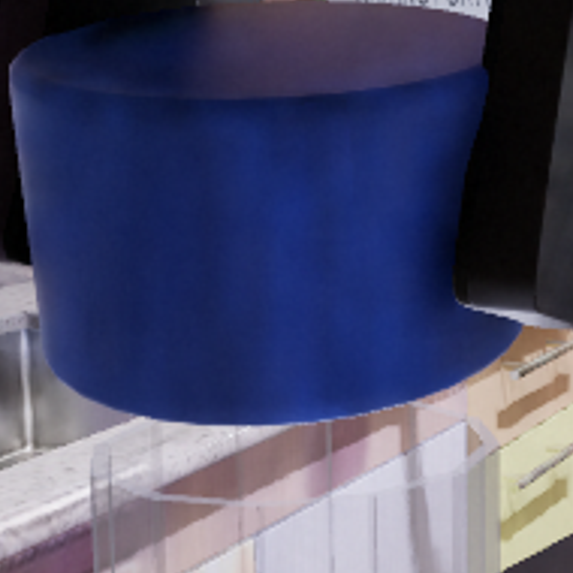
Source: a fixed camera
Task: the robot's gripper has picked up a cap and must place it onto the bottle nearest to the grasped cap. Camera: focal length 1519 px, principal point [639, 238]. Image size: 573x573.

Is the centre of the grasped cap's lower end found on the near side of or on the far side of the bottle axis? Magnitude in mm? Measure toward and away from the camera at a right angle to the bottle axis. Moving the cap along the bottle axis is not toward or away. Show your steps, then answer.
Bottom at [293, 329], bottle at [298, 444]
Gap along the axis ≈ 10.7 mm
Pushed straight on, it lands at [295, 444]
Its miss has a component of 0.4 px to the near side
Scale that way ≈ 2.96 px/mm
Offset = 0.4 / 2.96 = 0.1 mm
Final answer: near side, 0.1 mm
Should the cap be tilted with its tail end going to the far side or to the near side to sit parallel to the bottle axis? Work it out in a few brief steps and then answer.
If it were straight, the cap would be seen about 79° from end-on
It's seen about 68° from end-on
Its tail end leans 79 - 68 = 11° to the near side, so its bottom points to the far side
Final answer: far side
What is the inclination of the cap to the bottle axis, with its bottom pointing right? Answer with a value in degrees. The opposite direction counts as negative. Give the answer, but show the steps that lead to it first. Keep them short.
Bottom at [293, 329]
20 mm back along its center line: [276, 113]
If it were straight, that would be at [287, 106]
The difference has a component of 10.7 px left
At about 11.83 px/mm, that's 10.7 / 11.83 = 0.9 mm
Its tail end leans asin(0.9 / 20) = 3° that way, so its bottom points right
Final answer: 3
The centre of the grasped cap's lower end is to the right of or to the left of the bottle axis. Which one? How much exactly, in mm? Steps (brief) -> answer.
Bottom at [293, 329], bottle at [298, 444]
Gap along the axis ≈ 10.7 mm
Pushed straight on, it lands at [295, 444]
Its miss has a component of 2.3 px left
Scale that way ≈ 11.28 px/mm
Offset = 2.3 / 11.28 = 0.2 mm
Final answer: left, 0.2 mm
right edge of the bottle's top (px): [498, 433]
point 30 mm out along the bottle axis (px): [290, 114]
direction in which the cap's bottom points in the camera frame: [-0.01, 0.94, 0.33]
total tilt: 11°
